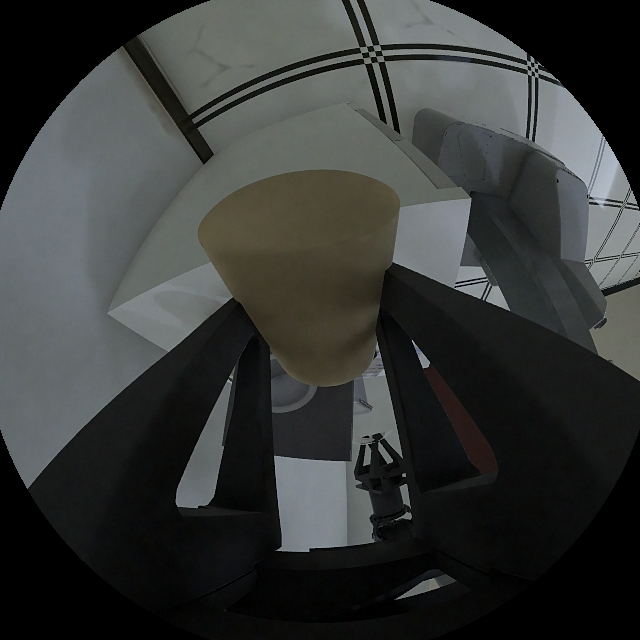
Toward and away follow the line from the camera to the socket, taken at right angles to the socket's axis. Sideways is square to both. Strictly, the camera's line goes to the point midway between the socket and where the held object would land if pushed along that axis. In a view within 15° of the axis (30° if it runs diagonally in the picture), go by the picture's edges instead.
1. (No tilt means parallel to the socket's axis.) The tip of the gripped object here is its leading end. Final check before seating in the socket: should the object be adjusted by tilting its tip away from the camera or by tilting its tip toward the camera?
It should be adjusted by tilting its tip 1.9° away from the camera.

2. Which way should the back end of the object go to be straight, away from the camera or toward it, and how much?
Toward the camera, 1.9 degrees.

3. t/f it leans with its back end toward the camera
false

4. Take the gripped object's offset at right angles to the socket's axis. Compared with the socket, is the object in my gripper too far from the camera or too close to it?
It's too close to the camera.

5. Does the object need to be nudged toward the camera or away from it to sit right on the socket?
Away from it

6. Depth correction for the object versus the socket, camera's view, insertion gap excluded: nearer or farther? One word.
farther

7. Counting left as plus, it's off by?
-30.8 mm

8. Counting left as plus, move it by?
30.8 mm
